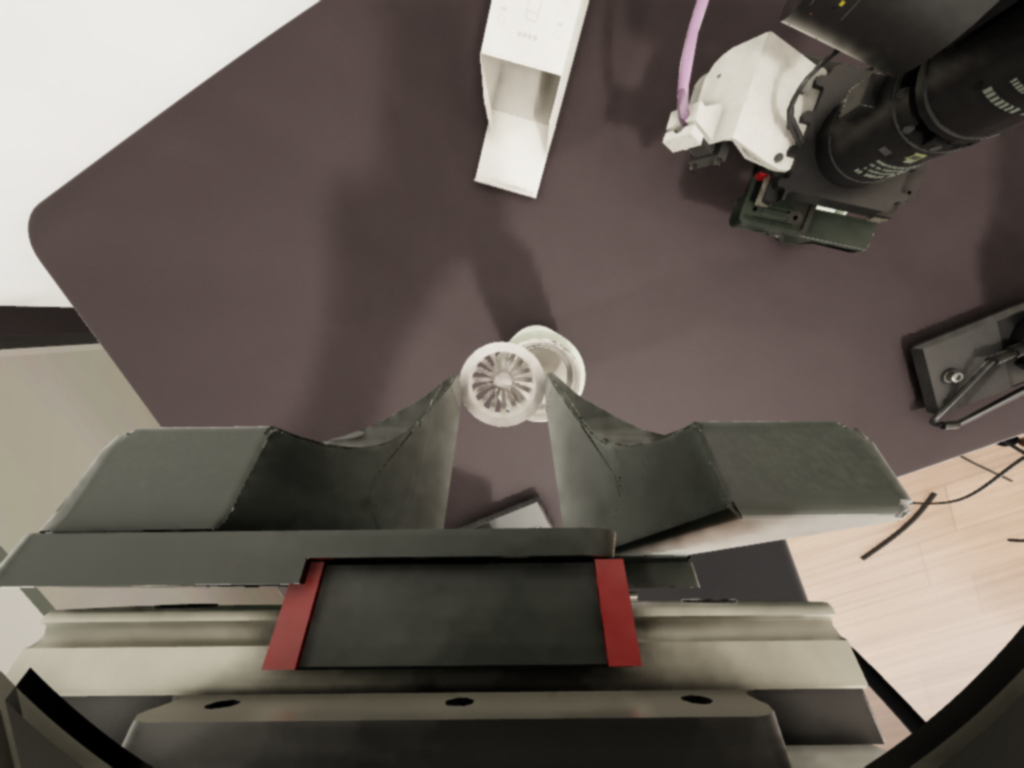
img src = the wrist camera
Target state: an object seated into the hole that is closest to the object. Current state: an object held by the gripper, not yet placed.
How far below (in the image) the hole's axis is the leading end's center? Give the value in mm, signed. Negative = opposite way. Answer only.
-5.7
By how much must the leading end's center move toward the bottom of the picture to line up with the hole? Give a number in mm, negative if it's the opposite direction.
5.7
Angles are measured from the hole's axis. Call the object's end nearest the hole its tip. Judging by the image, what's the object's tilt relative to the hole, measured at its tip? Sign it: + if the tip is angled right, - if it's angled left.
-3°
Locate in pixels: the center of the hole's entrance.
[539, 382]
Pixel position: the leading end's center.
[503, 379]
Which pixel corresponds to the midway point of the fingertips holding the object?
[501, 370]
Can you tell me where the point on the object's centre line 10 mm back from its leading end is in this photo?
[502, 382]
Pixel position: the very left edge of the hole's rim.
[499, 382]
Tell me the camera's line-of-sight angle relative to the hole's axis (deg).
12
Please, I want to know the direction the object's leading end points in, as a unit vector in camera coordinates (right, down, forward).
[0.01, -0.20, 0.98]
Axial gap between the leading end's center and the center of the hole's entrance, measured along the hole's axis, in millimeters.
Can't tell exactly when looking along the axis: roughly 5 to 25 mm. A look from the side would settle it.
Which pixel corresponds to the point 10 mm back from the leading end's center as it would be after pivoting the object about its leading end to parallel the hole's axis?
[501, 382]
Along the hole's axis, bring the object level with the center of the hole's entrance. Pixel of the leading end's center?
[506, 372]
